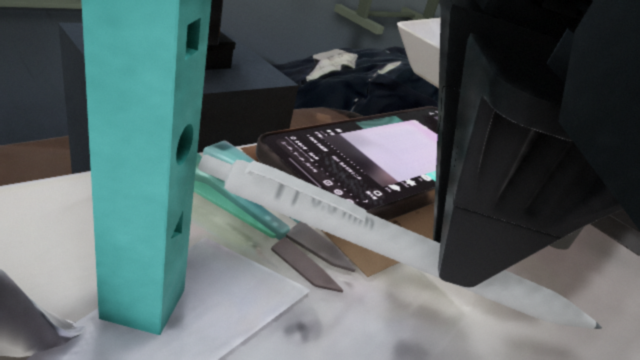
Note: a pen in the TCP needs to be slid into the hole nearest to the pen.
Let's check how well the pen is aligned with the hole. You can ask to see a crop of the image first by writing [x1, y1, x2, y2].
[130, 50, 330, 250]
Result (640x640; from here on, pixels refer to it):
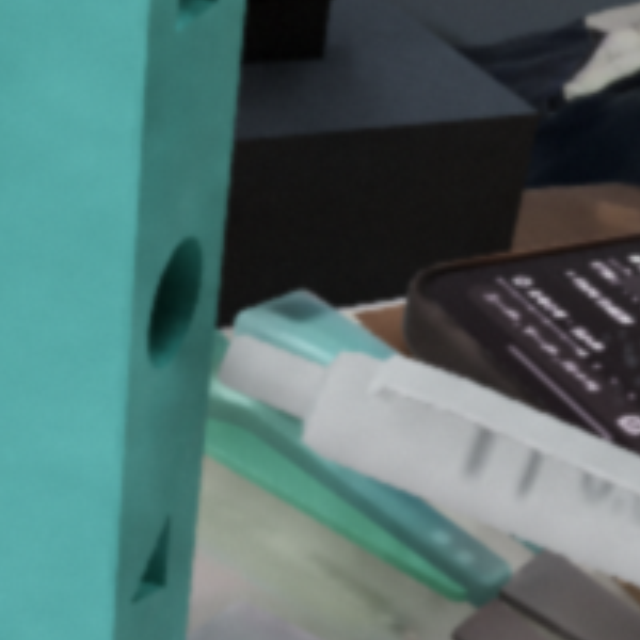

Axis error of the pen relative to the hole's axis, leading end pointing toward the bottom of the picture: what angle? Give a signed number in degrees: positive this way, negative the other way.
-8

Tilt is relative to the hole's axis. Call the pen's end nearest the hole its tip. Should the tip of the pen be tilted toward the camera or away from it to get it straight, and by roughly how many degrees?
Away from the camera, 9°

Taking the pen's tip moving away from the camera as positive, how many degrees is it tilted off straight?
-9°

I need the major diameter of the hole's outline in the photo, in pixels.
137 px

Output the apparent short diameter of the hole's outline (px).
42 px

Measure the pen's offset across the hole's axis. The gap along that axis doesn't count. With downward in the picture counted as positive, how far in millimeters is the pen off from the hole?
+3 mm

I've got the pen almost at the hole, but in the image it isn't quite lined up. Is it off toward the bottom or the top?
bottom

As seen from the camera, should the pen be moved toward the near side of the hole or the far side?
near

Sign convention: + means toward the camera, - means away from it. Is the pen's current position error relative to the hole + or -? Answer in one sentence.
The error is -.

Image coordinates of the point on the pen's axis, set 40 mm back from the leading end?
[629, 526]

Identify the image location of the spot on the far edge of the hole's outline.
[195, 309]

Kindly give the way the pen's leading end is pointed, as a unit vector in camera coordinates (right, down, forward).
[-0.91, -0.39, -0.15]

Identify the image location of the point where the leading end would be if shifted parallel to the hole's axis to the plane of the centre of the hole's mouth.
[189, 346]

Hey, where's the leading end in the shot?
[226, 356]

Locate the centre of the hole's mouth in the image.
[176, 302]

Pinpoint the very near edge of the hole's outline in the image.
[154, 296]

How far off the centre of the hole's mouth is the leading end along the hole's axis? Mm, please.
3 mm
